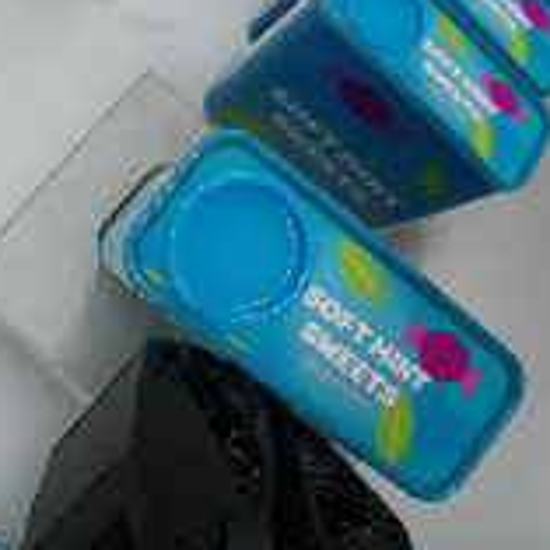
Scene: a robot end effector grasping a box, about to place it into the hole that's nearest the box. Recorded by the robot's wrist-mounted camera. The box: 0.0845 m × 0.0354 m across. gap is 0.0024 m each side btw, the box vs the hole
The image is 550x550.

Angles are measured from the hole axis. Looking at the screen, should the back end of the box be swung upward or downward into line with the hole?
upward
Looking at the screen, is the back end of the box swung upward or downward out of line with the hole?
downward
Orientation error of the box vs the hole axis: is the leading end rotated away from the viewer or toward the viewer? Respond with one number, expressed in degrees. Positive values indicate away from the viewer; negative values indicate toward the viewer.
12
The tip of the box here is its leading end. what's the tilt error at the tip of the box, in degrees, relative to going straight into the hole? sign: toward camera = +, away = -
-12°
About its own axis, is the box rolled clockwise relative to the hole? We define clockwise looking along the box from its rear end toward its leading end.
No
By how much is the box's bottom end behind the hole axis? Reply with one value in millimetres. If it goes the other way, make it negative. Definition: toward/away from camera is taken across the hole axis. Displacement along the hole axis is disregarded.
-4.3
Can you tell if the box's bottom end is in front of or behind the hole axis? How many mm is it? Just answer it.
In front, 4.3 mm
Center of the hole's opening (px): (233, 291)
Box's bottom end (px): (233, 296)
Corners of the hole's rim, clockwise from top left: (166, 149), (366, 331), (299, 429), (85, 244)
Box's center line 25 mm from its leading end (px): (252, 301)
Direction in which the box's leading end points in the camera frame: [-0.10, 0.10, 0.99]
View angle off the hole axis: 23 deg
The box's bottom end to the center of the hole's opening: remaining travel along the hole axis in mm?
Unclear from this far: about 0 to 15 mm. A closer look would settle it.
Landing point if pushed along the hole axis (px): (222, 299)
